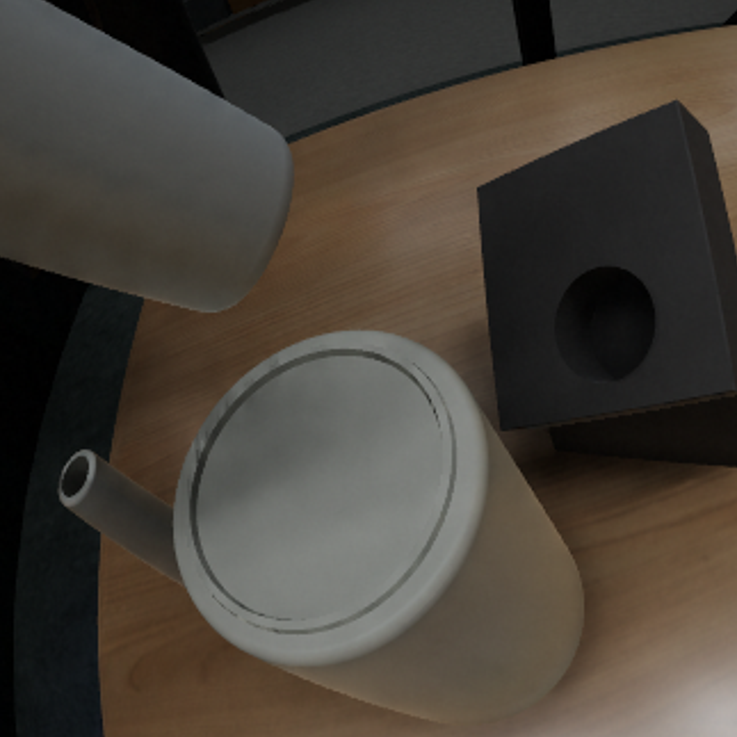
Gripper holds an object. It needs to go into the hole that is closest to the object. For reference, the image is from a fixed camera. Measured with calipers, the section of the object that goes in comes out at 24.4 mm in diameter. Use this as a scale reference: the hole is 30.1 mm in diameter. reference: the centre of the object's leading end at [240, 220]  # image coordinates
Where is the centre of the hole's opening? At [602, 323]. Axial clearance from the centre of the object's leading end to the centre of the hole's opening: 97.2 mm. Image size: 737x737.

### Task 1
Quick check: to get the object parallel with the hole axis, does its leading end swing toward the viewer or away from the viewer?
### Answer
Toward
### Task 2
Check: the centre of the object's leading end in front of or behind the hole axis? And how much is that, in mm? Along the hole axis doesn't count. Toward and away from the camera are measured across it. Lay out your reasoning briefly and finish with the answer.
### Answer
Leading end at [240, 220], hole at [602, 323]
Gap along the axis ≈ 97.2 mm
Pushed straight in, it lands at [621, 310]
Its miss has a component of 15.5 px toward the viewer
Scale that way ≈ 3.38 px/mm
Offset = 15.5 / 3.38 = 4.6 mm
=> In front, 4.6 mm
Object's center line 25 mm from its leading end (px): [68, 150]
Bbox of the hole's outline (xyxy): [554, 266, 655, 382]
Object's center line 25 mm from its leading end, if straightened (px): [55, 180]
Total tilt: 11 deg
